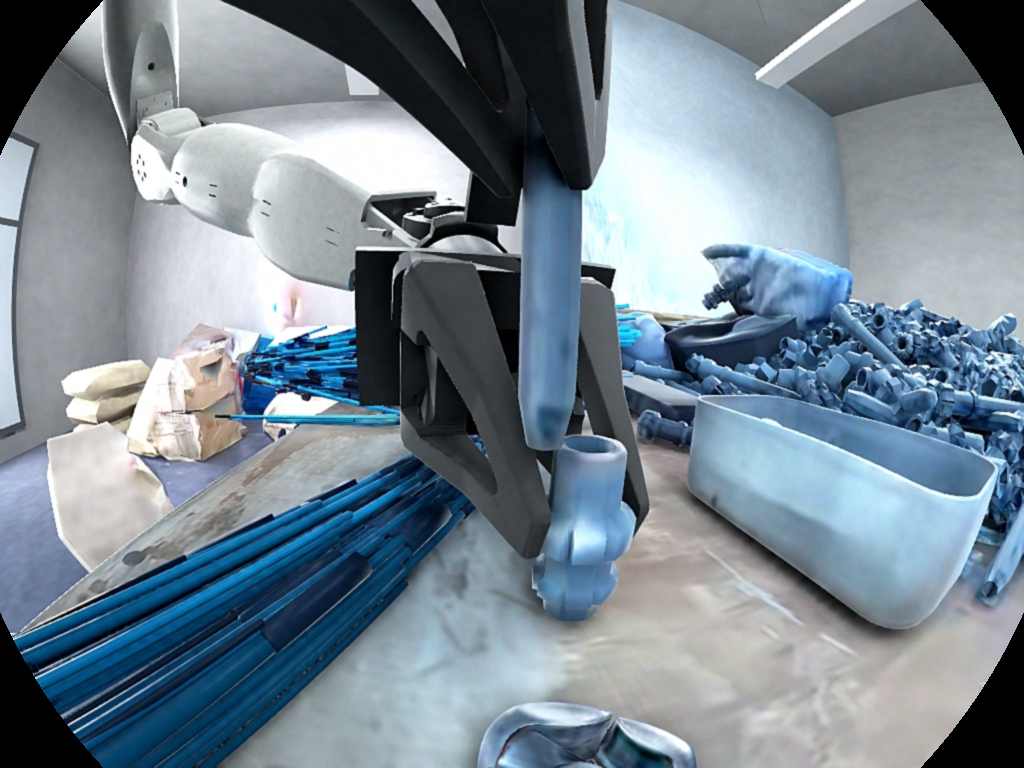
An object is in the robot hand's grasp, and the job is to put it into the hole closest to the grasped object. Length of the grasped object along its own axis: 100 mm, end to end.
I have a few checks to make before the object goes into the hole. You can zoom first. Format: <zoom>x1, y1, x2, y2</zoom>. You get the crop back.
<zoom>370, 220, 670, 520</zoom>
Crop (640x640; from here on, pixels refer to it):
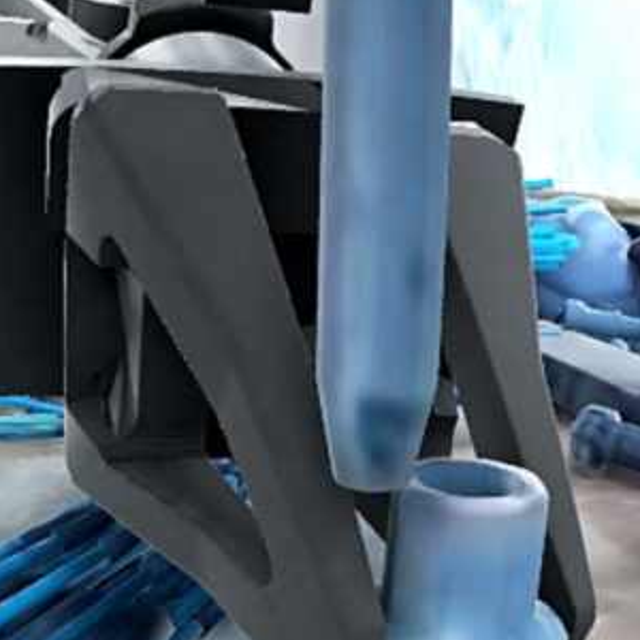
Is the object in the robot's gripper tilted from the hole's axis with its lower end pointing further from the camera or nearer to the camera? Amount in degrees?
Further, 1°
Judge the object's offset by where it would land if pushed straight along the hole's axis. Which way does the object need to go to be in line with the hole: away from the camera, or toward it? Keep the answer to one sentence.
It needs to go away from the camera.
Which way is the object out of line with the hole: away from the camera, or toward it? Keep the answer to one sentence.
It is out of line toward the camera.
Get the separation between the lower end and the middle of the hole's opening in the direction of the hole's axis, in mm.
1.4 mm
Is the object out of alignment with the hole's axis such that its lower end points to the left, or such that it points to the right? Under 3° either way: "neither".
neither
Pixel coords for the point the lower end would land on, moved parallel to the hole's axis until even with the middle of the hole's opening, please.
(370, 493)
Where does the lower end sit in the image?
(371, 478)
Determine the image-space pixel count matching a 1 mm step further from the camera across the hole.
3.3
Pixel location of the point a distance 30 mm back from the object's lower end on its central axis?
(385, 130)
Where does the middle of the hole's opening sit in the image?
(470, 479)
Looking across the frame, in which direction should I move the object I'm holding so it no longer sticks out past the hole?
To the right.
